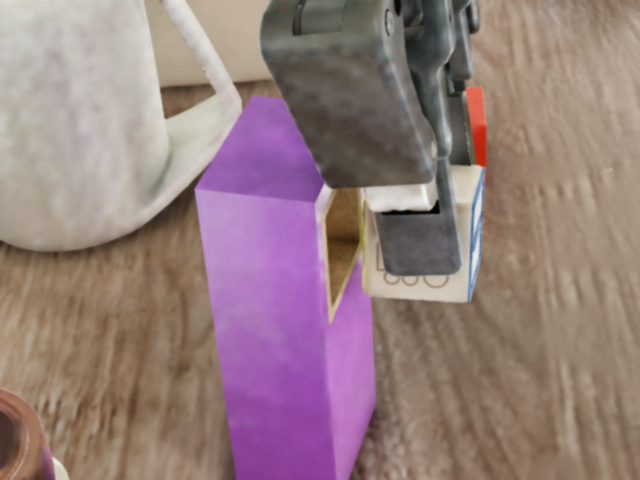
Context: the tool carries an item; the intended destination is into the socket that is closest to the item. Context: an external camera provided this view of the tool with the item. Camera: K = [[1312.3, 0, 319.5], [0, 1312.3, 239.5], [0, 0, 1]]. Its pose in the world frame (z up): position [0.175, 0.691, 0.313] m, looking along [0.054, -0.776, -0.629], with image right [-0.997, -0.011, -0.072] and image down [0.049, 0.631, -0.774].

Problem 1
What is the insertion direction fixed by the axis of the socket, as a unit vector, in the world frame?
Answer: [0.96, -0.26, 0.00]
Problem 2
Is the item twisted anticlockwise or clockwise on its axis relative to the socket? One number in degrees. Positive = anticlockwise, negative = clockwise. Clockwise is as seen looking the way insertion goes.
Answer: -14.4
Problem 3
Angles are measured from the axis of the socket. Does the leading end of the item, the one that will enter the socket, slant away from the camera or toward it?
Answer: toward
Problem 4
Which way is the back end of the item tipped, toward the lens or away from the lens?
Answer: Away from the lens
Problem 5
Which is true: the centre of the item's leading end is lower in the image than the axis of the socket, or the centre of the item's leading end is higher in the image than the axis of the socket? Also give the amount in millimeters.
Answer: higher, 1.8 mm
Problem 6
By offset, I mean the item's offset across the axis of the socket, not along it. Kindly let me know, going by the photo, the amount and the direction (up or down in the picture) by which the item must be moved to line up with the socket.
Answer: Down, 1.8 mm
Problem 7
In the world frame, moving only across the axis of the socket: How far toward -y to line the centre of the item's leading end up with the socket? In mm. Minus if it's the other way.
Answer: -14.9
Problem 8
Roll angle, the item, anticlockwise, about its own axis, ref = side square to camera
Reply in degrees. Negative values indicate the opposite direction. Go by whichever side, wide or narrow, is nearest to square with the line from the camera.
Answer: +22.7
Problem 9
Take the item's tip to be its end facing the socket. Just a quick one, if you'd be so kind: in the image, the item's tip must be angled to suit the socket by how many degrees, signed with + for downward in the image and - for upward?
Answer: -2.3°
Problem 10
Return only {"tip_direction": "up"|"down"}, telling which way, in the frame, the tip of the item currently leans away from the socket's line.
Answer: {"tip_direction": "down"}
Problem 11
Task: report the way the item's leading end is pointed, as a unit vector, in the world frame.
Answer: [0.98, -0.20, 0.01]
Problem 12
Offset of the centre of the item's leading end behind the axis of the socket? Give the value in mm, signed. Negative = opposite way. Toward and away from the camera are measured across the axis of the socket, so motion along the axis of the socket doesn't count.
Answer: +18.6
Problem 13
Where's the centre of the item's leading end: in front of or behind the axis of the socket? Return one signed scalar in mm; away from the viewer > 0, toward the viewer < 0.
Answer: +18.6
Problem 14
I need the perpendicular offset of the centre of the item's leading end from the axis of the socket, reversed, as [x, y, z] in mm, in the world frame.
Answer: [4.1, 14.9, 10.5]
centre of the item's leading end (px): (371, 227)
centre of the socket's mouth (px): (343, 230)
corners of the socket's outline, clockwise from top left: (355, 151), (360, 243), (331, 310), (324, 215)
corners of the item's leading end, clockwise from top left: (381, 160), (379, 256), (361, 297), (362, 195)
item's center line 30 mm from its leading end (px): (476, 235)
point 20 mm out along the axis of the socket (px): (414, 239)
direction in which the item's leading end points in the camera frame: [-0.98, -0.08, 0.20]
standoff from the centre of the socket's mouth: 3.5 mm
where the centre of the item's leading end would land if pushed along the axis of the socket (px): (359, 225)
